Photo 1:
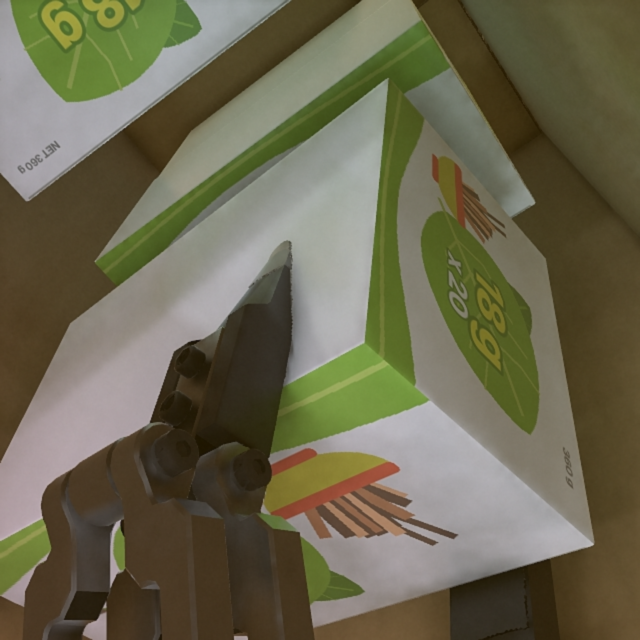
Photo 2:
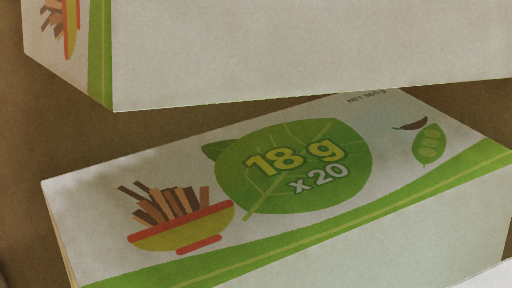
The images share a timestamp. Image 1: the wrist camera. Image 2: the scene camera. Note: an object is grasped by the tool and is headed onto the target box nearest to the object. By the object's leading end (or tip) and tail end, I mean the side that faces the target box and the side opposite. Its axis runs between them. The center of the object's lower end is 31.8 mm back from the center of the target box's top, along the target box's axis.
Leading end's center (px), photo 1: [287, 291]
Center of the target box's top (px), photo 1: [307, 234]
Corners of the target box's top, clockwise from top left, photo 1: [91, 262], [421, 18], [537, 204], [220, 398]
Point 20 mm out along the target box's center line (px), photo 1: [303, 258]
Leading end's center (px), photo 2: [296, 67]
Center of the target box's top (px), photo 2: [282, 167]
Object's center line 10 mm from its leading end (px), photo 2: [299, 34]
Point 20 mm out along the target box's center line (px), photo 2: [280, 112]
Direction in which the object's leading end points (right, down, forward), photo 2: [-0.06, 0.95, 0.29]
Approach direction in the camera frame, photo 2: [0.05, 0.85, 0.52]
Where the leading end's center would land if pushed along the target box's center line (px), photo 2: [297, 157]
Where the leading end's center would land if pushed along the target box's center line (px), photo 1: [295, 250]

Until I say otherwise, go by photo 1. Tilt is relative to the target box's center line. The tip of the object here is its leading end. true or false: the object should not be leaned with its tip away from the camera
false

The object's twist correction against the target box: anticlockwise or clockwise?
The twist correction is clockwise.

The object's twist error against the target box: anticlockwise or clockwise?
The twist error is anticlockwise.

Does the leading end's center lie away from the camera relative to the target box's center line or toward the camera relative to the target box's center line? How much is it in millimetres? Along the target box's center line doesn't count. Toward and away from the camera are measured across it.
7 mm away

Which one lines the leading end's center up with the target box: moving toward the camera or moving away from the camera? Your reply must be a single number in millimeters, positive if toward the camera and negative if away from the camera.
+7

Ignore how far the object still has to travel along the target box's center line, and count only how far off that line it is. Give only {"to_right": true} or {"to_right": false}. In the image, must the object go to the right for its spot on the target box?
{"to_right": true}
